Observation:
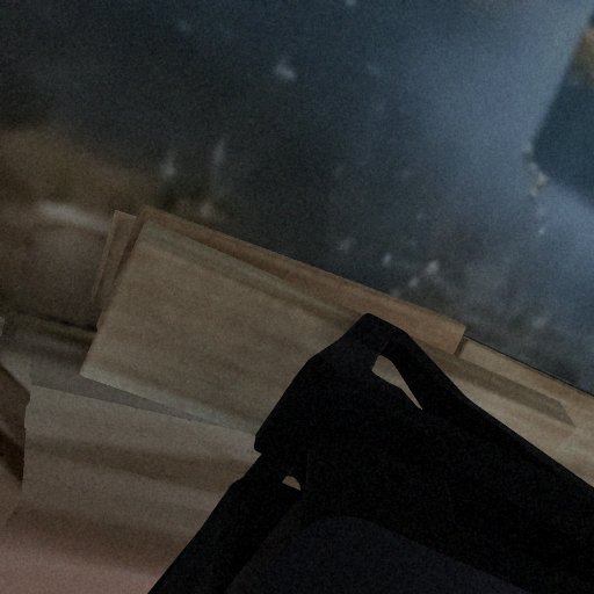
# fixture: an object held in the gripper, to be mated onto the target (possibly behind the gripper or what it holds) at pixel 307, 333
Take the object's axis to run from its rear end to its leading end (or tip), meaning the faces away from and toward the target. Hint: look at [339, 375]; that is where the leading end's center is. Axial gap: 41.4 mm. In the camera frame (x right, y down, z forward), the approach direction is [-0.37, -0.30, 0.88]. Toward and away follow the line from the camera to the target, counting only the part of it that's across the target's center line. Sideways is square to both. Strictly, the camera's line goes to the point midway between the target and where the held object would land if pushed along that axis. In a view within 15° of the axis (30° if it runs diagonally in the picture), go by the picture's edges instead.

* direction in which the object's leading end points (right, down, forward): [-0.05, -0.52, 0.85]
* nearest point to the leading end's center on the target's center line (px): [357, 378]
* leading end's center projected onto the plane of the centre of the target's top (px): [291, 329]

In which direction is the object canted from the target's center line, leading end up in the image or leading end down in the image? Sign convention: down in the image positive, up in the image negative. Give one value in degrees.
-22

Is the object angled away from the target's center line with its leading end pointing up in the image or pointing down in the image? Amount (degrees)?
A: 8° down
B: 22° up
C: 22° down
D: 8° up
B

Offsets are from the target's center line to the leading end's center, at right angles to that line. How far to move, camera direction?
6.3 mm away from the camera.

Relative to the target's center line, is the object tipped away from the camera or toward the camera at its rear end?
toward

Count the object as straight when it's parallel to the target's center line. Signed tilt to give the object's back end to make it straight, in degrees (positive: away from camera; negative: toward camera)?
+3°

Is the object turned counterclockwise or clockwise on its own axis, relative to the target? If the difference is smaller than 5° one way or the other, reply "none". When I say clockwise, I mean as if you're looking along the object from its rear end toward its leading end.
none

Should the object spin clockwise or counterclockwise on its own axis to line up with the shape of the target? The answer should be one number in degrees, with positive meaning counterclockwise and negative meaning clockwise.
+1
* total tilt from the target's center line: 22°
